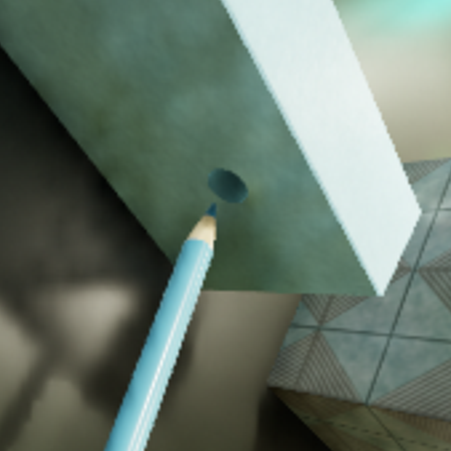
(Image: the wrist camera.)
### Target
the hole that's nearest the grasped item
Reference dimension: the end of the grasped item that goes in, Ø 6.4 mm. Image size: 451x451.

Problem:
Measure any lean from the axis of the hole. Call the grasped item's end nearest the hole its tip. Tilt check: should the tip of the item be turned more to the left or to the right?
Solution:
right

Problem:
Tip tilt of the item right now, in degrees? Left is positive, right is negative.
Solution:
+10°

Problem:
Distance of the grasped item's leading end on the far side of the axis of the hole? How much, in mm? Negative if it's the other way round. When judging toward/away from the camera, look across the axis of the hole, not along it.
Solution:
0.3

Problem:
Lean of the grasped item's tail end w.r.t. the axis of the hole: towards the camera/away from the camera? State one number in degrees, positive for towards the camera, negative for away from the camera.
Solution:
8

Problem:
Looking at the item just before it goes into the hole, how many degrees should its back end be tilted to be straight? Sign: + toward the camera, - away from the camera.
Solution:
-8°
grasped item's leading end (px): (214, 203)
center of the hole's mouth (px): (227, 186)
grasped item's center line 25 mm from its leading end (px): (184, 285)
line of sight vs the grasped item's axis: 48°
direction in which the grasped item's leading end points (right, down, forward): [0.30, -0.81, 0.50]
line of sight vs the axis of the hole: 53°
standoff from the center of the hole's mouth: 6.1 mm
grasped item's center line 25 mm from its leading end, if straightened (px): (163, 282)
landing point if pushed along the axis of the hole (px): (226, 186)
